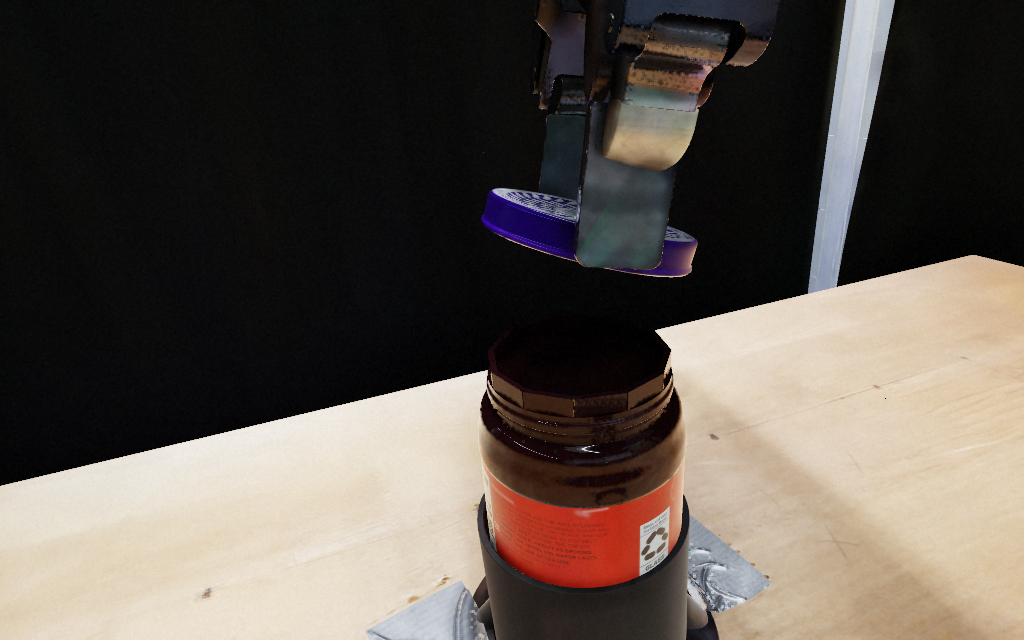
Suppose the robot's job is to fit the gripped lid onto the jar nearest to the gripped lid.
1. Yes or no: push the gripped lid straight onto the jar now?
No. Swing the gripped lid's top 16 degrees left and 7 degrees toward the camera, pivoting on its bottom. Shift the gripped lid 3.3 mm left and 6.5 mm toward the camera. Then guide it straight on.
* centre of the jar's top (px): (577, 350)
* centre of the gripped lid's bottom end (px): (584, 243)
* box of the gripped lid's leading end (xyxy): [481, 216, 690, 277]
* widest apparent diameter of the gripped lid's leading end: 216 px
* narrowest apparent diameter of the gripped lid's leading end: 34 px
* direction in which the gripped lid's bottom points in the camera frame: [-0.21, 0.93, 0.31]
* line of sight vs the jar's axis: 62 degrees
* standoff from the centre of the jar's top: 33.9 mm
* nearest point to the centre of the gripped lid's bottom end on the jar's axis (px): (573, 250)
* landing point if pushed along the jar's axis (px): (586, 340)
